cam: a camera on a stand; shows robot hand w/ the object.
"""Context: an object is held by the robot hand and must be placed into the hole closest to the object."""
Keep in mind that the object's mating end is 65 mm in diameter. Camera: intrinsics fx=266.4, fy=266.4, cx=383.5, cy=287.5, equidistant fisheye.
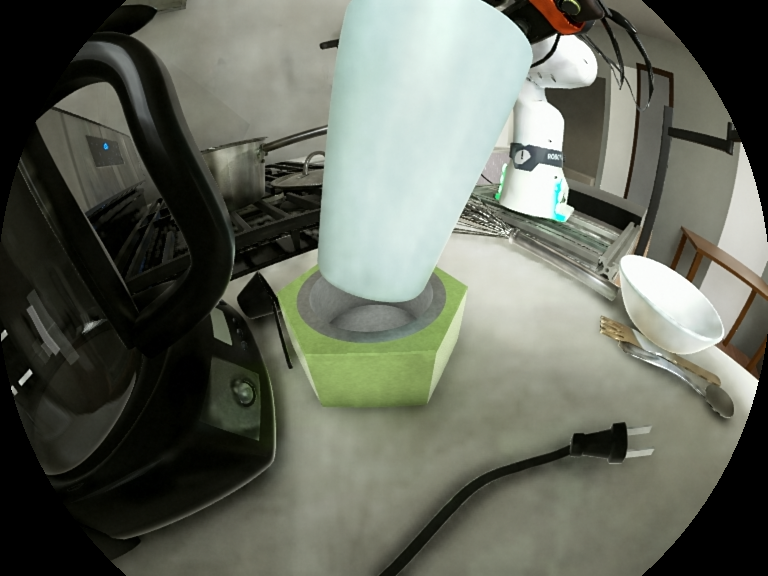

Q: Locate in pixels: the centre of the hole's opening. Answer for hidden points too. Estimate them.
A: [370, 289]

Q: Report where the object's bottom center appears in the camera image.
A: [370, 274]

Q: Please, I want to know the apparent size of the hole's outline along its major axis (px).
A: 123

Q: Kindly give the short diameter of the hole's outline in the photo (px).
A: 71

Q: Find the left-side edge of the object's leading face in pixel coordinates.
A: [318, 264]

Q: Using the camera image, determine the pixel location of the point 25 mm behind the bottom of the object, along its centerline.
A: [382, 230]

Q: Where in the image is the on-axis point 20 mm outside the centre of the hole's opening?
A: [369, 256]

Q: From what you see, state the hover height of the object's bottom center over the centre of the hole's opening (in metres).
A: 0.0092

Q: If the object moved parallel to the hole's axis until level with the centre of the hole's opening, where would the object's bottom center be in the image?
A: [371, 289]

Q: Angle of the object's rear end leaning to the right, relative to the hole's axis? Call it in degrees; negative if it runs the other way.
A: +16

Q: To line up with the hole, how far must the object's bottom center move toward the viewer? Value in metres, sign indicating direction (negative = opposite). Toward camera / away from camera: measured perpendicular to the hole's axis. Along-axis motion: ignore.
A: +0.0001

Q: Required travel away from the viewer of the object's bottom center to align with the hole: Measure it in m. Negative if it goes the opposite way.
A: -0.0001

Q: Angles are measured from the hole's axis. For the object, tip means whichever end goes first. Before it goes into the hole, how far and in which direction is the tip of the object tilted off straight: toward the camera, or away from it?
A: 5° toward the camera
